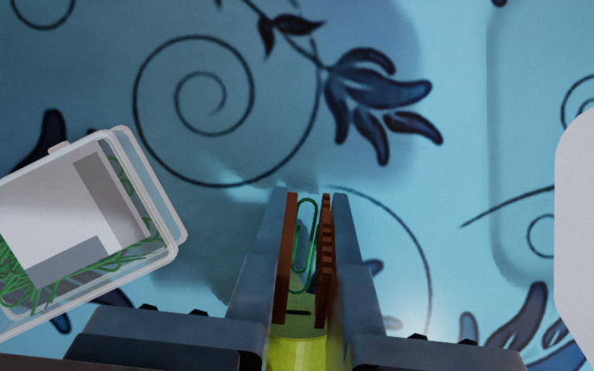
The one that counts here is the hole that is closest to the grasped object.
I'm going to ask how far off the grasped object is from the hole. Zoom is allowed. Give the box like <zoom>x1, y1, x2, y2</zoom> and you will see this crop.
<zoom>200, 190, 360, 350</zoom>
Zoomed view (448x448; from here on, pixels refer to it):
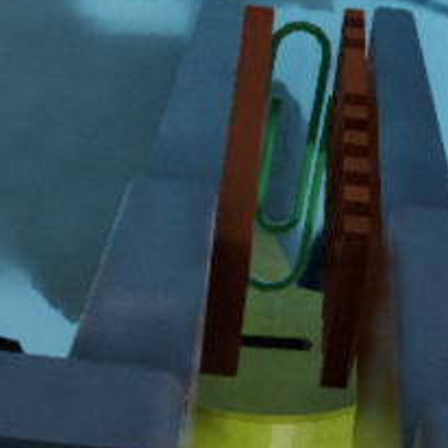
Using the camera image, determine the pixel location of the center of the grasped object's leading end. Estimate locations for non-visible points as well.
(262, 292)
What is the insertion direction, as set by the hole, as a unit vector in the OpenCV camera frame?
[-0.08, 0.98, 0.21]
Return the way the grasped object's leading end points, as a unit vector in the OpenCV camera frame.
[-0.17, 0.97, 0.15]
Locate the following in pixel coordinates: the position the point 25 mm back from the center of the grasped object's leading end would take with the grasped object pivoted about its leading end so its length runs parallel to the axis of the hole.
(282, 63)
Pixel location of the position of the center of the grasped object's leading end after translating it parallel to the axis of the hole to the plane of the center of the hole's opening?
(261, 305)
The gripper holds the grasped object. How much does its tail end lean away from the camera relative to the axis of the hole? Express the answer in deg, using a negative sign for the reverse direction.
3.5
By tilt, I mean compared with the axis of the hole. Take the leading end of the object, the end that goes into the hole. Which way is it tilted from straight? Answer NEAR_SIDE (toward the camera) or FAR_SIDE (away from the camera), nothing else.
NEAR_SIDE
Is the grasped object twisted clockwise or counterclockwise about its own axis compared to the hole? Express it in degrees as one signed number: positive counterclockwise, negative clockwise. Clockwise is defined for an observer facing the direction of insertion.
-1.6
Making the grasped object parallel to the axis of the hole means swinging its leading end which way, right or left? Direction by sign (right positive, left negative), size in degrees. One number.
5.1
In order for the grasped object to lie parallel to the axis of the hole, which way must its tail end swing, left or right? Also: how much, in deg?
left, 5.1 degrees
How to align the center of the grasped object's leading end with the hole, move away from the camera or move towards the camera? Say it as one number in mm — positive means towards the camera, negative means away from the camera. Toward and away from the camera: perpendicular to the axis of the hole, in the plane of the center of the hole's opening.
8.3
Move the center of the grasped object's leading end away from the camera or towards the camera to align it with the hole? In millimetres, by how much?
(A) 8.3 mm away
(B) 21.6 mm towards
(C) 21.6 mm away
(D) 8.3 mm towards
D
